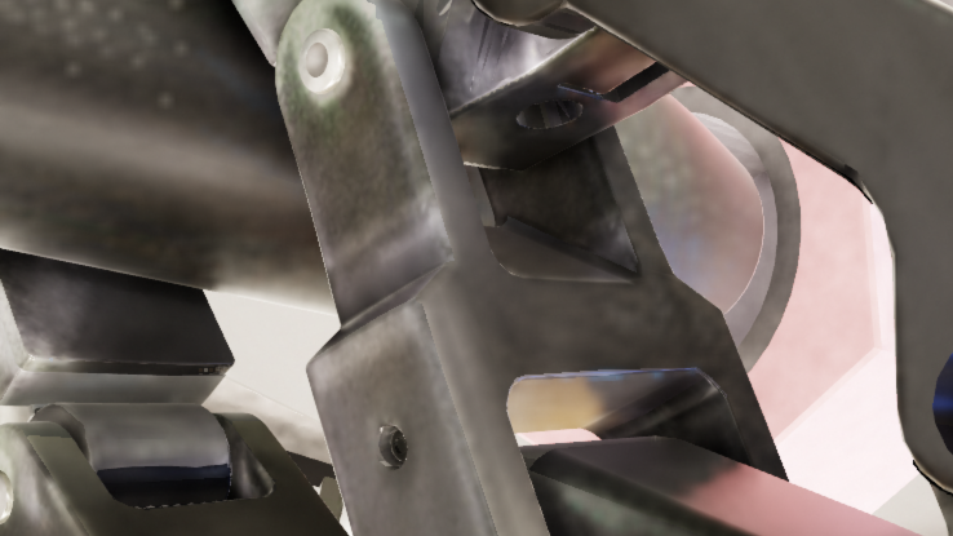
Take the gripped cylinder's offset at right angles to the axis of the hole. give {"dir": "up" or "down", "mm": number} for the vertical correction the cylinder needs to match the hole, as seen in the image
{"dir": "down", "mm": 2.5}
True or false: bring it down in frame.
True
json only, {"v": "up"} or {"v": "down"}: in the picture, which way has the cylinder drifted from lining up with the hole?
{"v": "up"}
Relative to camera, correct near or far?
Far
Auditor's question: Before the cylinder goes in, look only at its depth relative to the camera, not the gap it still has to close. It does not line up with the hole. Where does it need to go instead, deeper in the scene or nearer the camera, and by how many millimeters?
Deeper in the scene, 9.8 mm
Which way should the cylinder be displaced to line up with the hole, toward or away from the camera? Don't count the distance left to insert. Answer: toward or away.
away
